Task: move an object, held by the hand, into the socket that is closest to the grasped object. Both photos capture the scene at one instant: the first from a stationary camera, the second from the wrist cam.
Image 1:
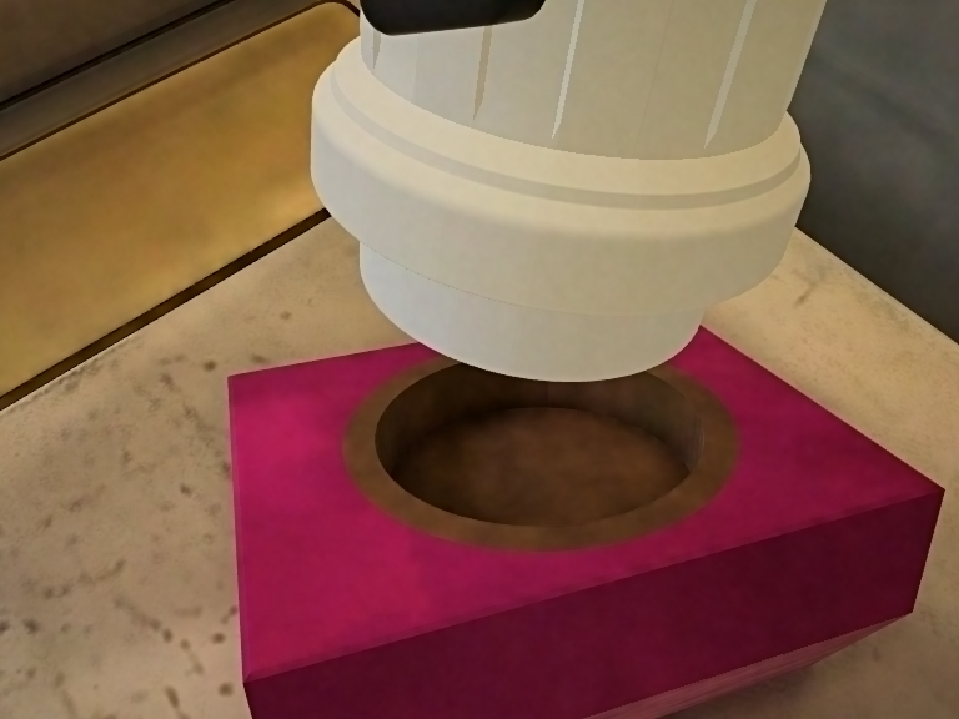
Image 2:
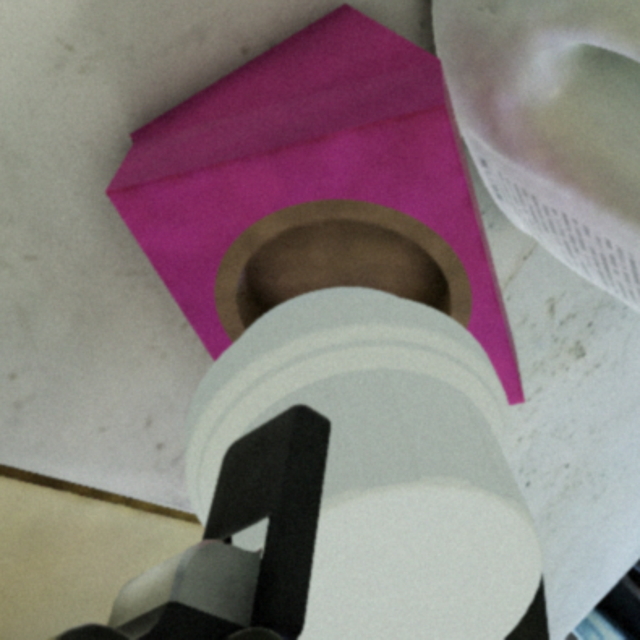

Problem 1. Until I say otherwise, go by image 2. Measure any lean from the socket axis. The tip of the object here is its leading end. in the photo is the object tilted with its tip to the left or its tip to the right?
left

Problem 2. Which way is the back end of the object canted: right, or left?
It's canted right.

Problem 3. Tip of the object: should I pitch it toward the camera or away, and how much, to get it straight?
Toward, 11°

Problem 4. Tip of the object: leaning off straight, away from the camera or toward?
Away

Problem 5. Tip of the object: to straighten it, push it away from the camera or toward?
Toward
